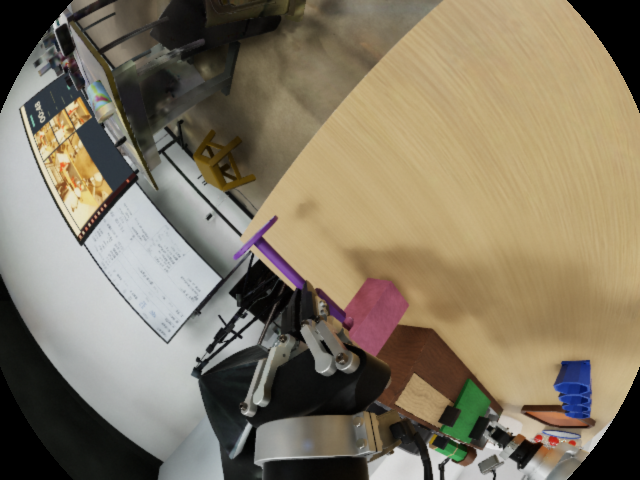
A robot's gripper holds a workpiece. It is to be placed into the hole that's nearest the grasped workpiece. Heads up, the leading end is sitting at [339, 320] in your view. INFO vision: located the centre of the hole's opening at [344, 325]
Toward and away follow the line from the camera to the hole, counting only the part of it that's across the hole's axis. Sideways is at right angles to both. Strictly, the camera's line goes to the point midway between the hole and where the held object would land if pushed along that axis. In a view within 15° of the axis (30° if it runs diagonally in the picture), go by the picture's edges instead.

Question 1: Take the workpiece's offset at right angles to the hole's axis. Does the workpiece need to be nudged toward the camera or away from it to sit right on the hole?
Away from it
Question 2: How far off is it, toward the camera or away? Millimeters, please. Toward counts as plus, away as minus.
+3.1 mm
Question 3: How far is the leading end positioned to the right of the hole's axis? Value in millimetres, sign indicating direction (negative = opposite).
0.4
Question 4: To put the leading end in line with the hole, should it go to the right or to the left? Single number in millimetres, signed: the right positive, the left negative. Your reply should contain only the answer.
-0.4
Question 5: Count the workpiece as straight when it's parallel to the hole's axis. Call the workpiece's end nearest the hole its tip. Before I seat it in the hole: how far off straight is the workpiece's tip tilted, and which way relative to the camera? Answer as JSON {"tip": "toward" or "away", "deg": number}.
{"tip": "toward", "deg": 6}
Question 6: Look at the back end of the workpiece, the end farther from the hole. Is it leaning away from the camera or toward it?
Away
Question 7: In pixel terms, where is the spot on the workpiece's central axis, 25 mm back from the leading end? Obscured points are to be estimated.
[322, 304]
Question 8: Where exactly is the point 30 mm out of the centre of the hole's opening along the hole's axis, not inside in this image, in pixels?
[327, 309]
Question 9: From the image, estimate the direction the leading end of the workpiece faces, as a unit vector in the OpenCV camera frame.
[0.66, 0.72, 0.23]
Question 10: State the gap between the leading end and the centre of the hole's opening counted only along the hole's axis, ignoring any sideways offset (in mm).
12.3
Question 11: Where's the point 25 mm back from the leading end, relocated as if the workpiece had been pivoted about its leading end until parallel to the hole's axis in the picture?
[323, 305]
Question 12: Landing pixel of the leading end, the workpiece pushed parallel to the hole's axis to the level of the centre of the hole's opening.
[346, 326]
